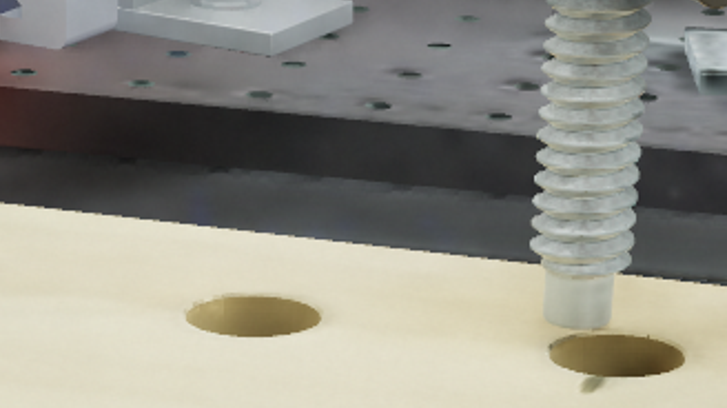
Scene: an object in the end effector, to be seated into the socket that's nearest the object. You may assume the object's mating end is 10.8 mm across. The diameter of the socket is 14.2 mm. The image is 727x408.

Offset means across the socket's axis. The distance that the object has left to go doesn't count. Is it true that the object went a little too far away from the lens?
Yes
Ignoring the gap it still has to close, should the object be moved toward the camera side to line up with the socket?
Yes
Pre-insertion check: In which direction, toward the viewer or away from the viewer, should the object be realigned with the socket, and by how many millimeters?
Toward the viewer, 3.2 mm
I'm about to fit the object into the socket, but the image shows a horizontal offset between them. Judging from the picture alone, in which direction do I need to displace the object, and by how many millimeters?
Right, 4.5 mm.
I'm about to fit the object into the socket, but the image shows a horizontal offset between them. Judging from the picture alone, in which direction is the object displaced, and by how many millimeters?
Left, 4.5 mm.
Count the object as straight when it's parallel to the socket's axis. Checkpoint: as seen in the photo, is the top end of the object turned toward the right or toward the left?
right
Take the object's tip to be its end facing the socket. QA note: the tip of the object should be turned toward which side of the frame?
Right
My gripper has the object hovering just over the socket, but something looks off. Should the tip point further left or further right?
Further right.
